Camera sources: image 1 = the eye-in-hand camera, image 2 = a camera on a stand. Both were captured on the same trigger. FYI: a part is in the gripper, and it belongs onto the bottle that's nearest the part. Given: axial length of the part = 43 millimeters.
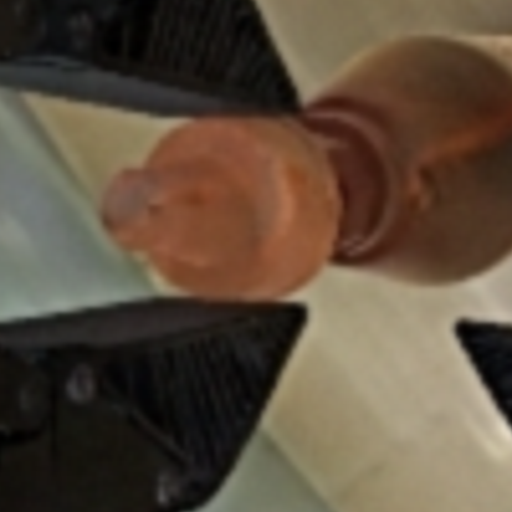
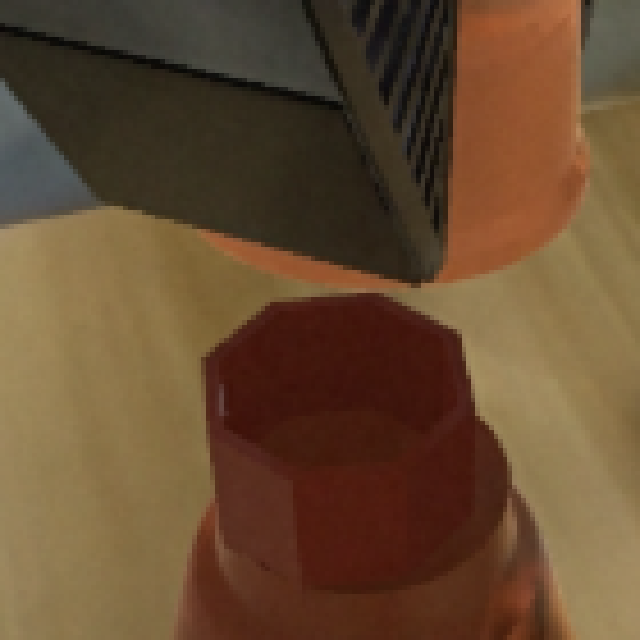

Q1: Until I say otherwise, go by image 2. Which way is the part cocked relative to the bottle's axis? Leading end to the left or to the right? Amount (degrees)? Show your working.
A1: Leading end at (378, 176)
10 mm back along its center line: (380, 58)
If it were straight, that would be at (375, 65)
The difference has a component of 5.8 px to the right
At about 13.51 px/mm, that's 5.8 / 13.51 = 0.4 mm
Its back end leans asin(0.4 / 10) = 2° that way, so its leading end points to the left
Answer: 2° left

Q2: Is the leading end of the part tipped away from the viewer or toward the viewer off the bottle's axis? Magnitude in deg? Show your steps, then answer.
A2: Leading end at (378, 176)
10 mm back along its center line: (380, 58)
If it were straight, that would be at (375, 65)
The difference has a component of 7.3 px away from the viewer
At about 7.51 px/mm, that's 7.3 / 7.51 = 1.0 mm
Its back end leans asin(1.0 / 10) = 6° that way, so its leading end points toward the viewer
Answer: 6° toward
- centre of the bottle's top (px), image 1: (287, 202)
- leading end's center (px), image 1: (255, 207)
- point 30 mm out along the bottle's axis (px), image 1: (214, 222)
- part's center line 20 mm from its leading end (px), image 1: (199, 207)
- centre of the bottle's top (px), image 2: (335, 381)
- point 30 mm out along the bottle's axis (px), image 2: (319, 91)
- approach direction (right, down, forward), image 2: [0.08, 0.69, 0.72]
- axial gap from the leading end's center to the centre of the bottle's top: 22.1 mm
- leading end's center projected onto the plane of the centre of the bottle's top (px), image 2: (384, 380)
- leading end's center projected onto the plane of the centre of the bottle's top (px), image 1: (306, 194)

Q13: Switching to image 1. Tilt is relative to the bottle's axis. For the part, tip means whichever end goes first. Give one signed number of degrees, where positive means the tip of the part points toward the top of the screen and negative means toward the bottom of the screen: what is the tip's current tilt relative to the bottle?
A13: -6

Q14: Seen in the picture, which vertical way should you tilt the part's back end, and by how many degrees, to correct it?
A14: Down, 6°
